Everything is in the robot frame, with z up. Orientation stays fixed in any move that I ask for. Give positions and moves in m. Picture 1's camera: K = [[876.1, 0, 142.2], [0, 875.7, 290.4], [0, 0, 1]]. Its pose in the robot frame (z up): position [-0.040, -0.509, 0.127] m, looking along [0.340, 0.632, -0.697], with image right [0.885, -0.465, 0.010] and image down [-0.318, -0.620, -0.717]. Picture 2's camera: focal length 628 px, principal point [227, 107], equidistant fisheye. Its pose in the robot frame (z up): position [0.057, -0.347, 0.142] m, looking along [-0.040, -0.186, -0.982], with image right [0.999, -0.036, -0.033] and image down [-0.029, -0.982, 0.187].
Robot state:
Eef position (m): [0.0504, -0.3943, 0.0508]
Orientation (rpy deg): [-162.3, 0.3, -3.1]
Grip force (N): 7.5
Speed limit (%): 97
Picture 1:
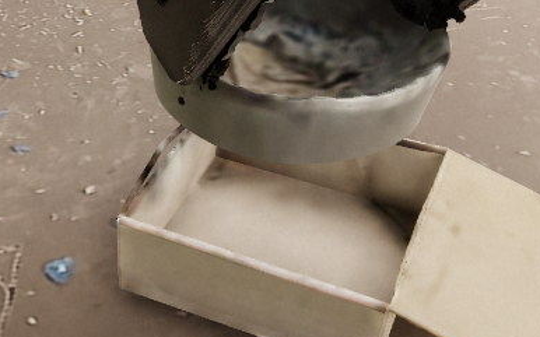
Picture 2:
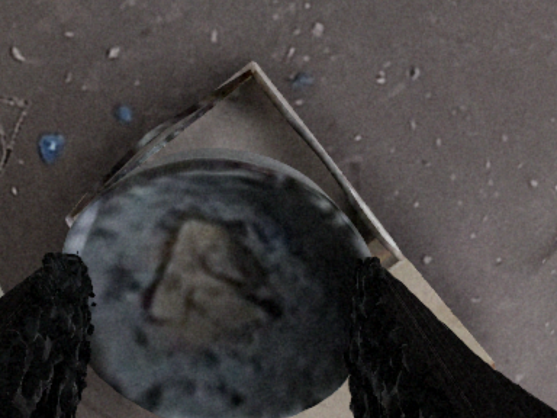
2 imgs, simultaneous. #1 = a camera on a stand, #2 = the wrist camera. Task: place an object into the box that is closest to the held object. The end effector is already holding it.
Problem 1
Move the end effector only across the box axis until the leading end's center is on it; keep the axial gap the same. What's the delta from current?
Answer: [0.0027, -0.0029, 0.0000]

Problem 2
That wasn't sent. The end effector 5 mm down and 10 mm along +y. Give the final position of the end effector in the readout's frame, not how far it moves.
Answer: [0.0504, -0.3843, 0.0458]
